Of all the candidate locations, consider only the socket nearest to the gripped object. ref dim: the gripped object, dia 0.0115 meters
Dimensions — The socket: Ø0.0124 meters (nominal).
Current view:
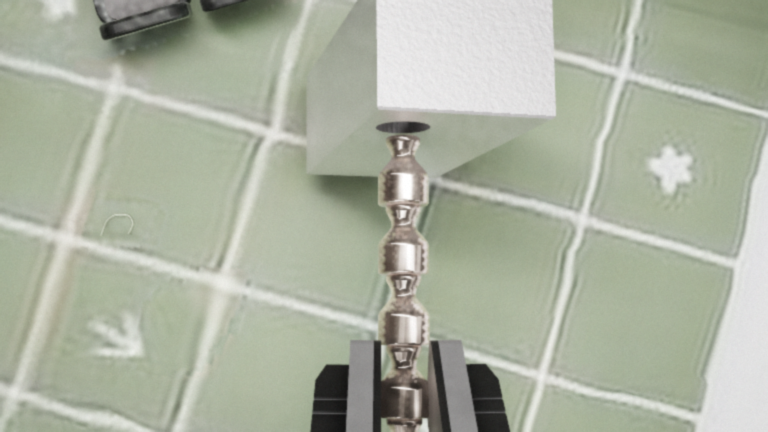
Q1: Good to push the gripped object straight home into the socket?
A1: No. Move the gripped object 4.6 mm toward the viewer. Then push it straight in.

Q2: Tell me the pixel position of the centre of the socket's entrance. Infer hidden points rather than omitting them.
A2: [403, 127]

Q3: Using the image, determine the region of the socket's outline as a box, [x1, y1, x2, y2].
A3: [375, 121, 430, 133]

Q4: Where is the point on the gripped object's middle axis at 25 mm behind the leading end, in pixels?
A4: [403, 245]

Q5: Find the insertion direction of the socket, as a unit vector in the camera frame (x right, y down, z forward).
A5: [-0.01, -0.99, 0.12]

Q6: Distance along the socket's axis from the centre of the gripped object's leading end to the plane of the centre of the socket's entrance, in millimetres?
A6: 1.4 mm

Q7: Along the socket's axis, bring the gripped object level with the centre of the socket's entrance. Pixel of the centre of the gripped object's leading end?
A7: [402, 131]
